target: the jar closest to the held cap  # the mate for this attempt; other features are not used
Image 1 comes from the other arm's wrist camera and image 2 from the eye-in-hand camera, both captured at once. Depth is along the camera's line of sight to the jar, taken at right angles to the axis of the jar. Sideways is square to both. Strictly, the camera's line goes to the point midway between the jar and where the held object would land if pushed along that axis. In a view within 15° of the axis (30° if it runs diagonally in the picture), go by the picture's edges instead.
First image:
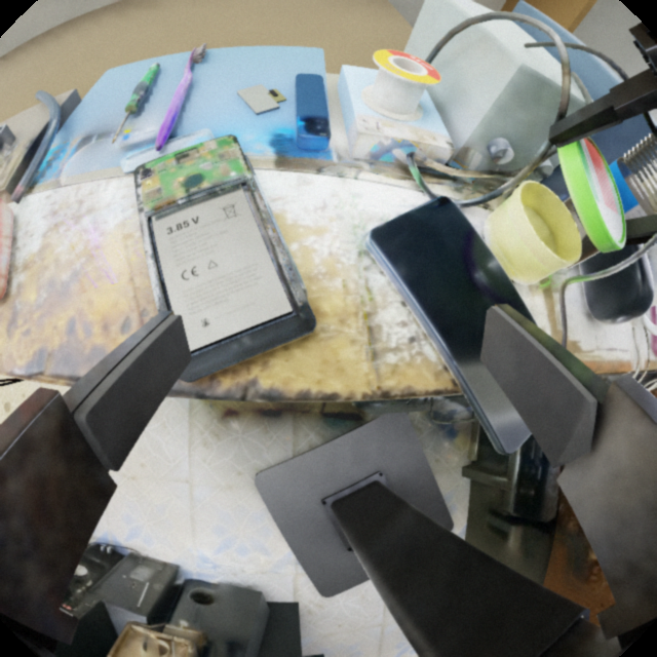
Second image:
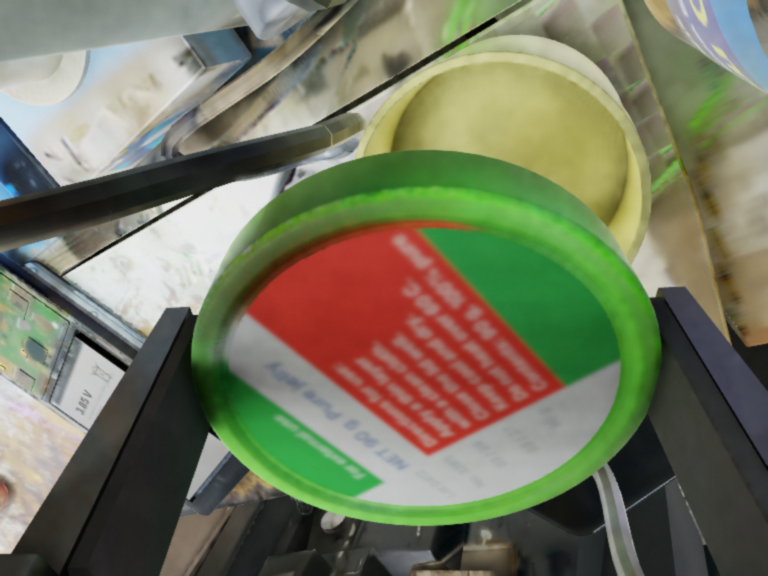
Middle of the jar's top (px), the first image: (553, 219)
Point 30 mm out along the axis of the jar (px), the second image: (466, 273)
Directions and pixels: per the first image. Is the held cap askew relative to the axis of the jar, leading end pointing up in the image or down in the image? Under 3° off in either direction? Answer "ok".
Up
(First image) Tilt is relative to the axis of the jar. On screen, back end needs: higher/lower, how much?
Higher, 16°
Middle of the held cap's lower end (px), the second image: (419, 348)
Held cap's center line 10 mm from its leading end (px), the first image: (602, 187)
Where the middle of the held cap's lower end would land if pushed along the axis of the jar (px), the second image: (459, 250)
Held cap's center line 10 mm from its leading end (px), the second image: (421, 391)
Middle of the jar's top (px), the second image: (488, 211)
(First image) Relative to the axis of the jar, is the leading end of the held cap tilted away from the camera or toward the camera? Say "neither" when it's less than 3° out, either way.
neither
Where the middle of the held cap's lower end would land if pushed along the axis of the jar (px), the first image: (546, 223)
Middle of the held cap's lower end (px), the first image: (588, 192)
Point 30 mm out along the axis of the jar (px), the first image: (583, 197)
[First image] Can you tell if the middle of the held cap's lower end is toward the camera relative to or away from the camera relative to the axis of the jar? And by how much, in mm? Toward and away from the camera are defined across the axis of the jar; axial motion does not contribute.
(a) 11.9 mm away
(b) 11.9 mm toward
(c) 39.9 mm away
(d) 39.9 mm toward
b
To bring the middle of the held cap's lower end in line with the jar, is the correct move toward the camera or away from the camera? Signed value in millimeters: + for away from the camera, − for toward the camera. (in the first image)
11.9
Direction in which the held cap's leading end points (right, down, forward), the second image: [0.03, -0.58, 0.81]
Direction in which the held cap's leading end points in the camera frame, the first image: [-0.32, 0.01, 0.95]
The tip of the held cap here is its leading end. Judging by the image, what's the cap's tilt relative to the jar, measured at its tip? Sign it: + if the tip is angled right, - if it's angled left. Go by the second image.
-16°
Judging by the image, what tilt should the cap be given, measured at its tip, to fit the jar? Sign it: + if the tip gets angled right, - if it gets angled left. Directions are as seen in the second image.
16°
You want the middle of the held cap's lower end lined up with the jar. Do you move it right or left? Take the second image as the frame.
Right
